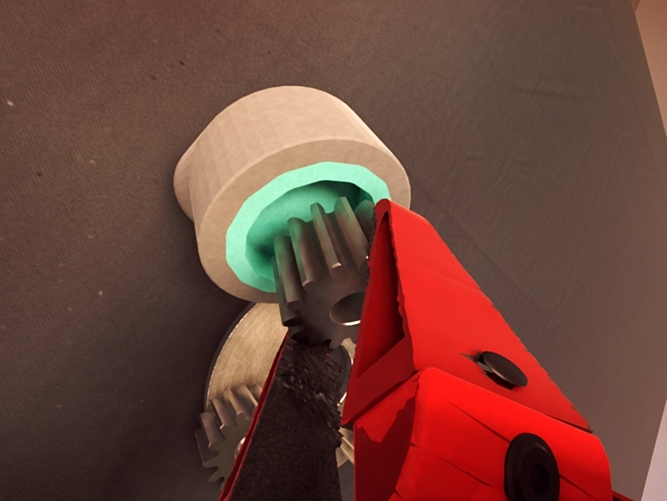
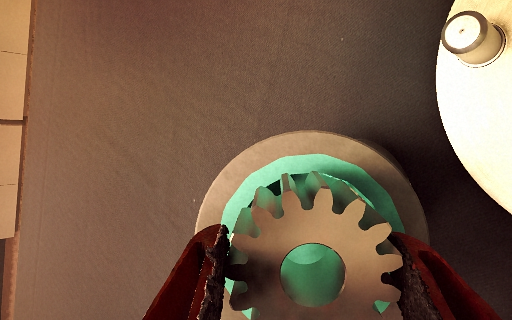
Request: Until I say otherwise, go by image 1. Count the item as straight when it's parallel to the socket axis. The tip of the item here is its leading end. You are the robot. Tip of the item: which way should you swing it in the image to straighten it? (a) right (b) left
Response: b

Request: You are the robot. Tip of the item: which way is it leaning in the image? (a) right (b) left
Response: a

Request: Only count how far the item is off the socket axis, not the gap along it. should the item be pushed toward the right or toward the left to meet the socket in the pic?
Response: toward the left

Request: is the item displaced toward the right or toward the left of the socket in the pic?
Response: toward the right

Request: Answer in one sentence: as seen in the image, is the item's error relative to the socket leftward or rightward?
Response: Its error is rightward.

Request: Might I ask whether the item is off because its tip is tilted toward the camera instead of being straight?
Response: No

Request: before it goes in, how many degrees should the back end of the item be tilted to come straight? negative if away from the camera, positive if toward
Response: -6°

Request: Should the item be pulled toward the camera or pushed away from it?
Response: pulled

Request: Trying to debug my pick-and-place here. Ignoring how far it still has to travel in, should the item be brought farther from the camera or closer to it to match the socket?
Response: Closer

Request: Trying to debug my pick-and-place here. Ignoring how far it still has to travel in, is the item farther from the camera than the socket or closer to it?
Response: Farther
